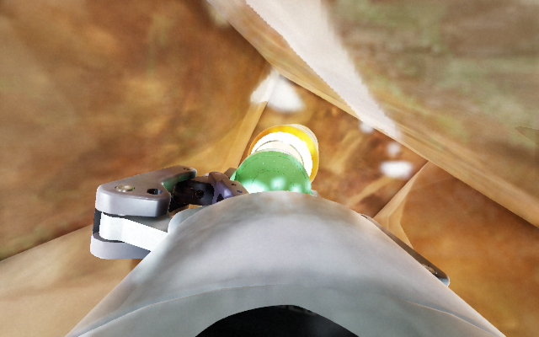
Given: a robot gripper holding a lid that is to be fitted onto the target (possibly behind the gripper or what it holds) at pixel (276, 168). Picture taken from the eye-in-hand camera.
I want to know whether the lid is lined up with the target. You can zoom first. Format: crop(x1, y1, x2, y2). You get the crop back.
crop(200, 100, 330, 230)
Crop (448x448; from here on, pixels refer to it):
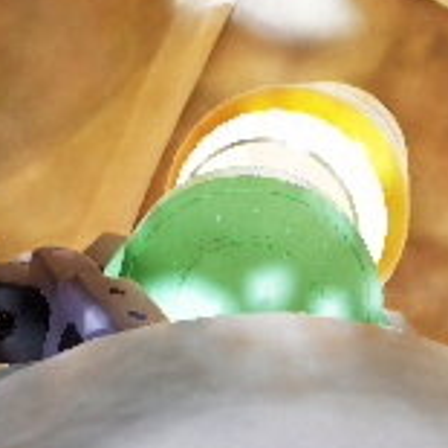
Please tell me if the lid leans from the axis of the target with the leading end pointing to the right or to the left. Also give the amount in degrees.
13 degrees left
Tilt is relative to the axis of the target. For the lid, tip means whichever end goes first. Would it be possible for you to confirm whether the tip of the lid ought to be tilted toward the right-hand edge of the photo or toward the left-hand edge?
It ought to be tilted toward the right-hand edge.
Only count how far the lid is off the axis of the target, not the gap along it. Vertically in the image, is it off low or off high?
Low
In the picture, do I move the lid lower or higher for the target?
Move it higher in the picture.
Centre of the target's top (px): (262,235)
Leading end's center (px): (246,289)
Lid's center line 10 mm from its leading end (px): (246,301)
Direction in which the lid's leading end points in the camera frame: [0.01, -0.24, 0.97]
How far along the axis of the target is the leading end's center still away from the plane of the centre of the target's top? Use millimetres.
Can't tell exactly at this size: roughly 19 to 40 mm. A closer look would help.
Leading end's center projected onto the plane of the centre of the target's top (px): (263,268)
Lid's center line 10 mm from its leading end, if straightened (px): (237,300)
